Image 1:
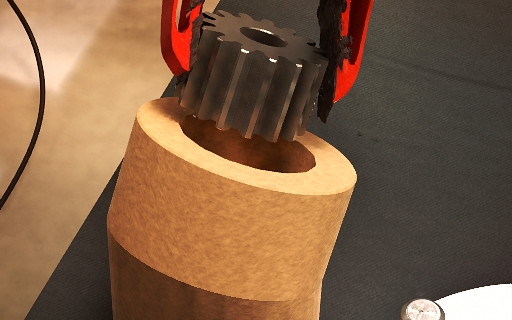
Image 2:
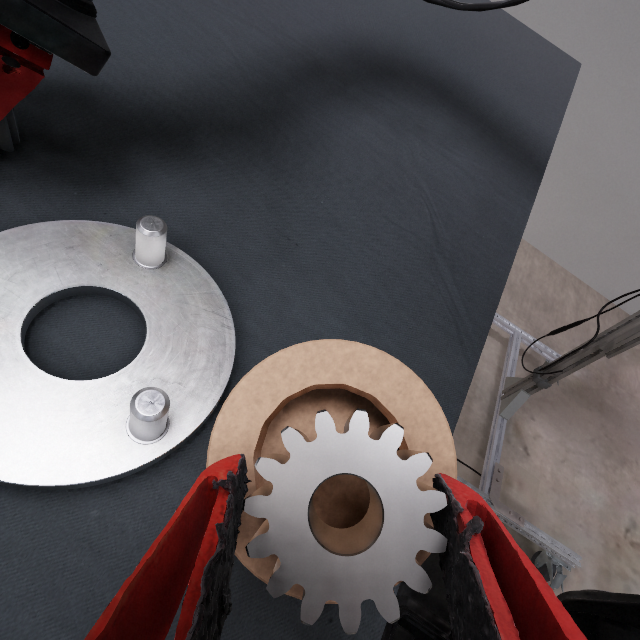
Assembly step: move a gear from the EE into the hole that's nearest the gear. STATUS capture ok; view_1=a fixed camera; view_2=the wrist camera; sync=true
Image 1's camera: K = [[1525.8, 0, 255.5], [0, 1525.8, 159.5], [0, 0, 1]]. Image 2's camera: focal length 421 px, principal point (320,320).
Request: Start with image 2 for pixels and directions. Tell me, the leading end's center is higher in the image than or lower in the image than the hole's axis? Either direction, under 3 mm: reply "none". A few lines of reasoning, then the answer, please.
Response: Leading end at (341,496), hole at (331,461)
Gap along the axis ≈ 6.1 mm
Pushed straight in, it lands at (340,493)
Its miss has a component of 31.4 px down in the image
Scale that way ≈ 3.81 px/mm
Offset = 31.4 / 3.81 = 8.2 mm
So: Lower
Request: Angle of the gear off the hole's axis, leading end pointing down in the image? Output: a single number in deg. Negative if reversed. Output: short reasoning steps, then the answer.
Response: Leading end at (341,496)
20 mm back along its center line: (344,509)
If it were straight, that would be at (345,511)
The difference has a component of 2.5 px up in the image
At about 5.01 px/mm, that's 2.5 / 5.01 = 0.5 mm
Its back end leans asin(0.5 / 20) = 1° that way, so its leading end points down in the image
So: +1
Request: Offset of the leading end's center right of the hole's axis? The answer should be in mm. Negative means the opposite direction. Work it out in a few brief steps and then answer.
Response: Leading end at (341,496), hole at (331,461)
Gap along the axis ≈ 6.1 mm
Pushed straight in, it lands at (340,493)
Its miss has a component of 8.4 px right
Scale that way ≈ 3.59 px/mm
Offset = 8.4 / 3.59 = 2.3 mm
So: +2.3
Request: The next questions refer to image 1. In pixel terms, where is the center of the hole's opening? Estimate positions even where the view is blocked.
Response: (248,142)
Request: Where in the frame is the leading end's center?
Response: (238,112)
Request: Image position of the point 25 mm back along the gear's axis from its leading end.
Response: (263,38)
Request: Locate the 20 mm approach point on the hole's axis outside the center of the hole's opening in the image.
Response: (266,82)
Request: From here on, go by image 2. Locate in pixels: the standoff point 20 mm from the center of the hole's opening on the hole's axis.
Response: (333,468)
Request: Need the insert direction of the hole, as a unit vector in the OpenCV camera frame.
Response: [0.01, 0.25, 0.97]
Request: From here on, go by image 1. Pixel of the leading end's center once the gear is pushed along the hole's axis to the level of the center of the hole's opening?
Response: (233,130)
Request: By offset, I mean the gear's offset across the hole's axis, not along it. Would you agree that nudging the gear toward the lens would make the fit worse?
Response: No
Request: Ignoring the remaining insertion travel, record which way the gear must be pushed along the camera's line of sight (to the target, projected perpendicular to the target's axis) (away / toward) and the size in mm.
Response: Toward, 6.6 mm
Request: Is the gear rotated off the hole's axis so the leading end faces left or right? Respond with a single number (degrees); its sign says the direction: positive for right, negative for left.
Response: -1
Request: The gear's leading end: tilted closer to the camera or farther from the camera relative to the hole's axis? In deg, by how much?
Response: Farther, 1°
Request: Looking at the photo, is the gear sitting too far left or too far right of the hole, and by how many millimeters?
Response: Too far left, 5.4 mm
